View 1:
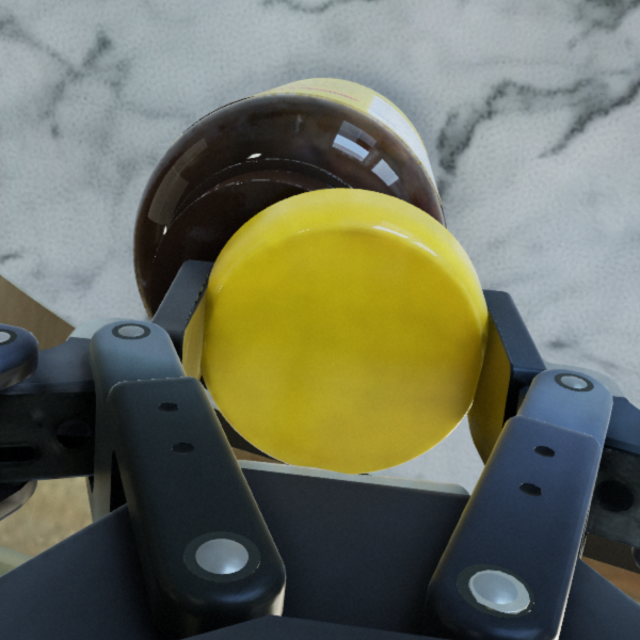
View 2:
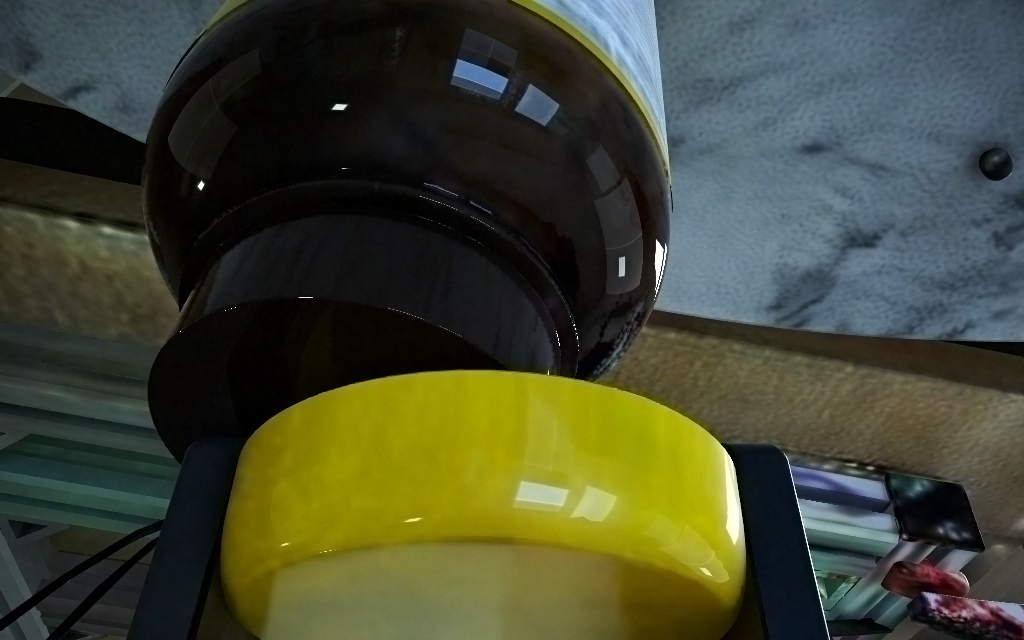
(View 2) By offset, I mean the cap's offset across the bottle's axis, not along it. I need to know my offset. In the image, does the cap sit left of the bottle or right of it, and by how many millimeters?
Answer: Right of it, 17 mm
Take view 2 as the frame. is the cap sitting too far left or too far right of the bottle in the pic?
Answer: too far right
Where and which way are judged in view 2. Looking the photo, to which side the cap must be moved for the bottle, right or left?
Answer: Left
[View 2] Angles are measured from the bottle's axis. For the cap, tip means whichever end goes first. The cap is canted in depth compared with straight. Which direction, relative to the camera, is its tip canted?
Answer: Toward the camera
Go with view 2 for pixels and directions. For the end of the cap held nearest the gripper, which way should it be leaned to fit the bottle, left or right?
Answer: left
